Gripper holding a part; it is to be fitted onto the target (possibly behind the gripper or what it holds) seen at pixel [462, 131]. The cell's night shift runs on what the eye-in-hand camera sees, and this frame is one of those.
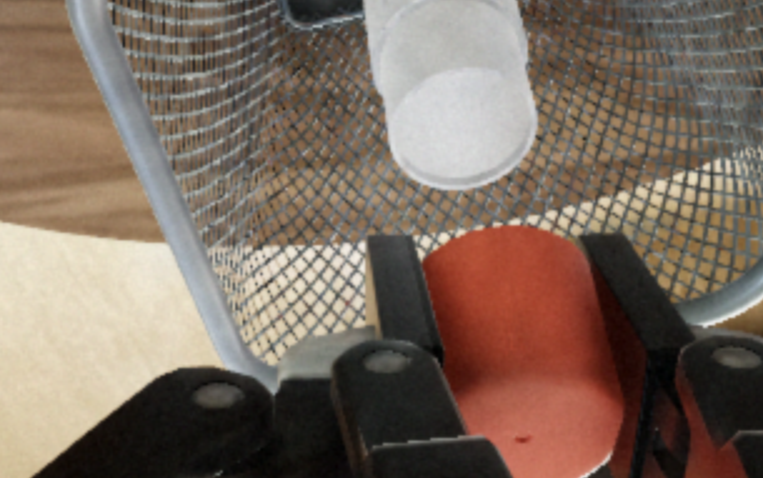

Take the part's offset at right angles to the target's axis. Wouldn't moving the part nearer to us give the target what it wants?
Yes
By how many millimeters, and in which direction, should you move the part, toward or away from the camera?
6.2 mm toward the camera
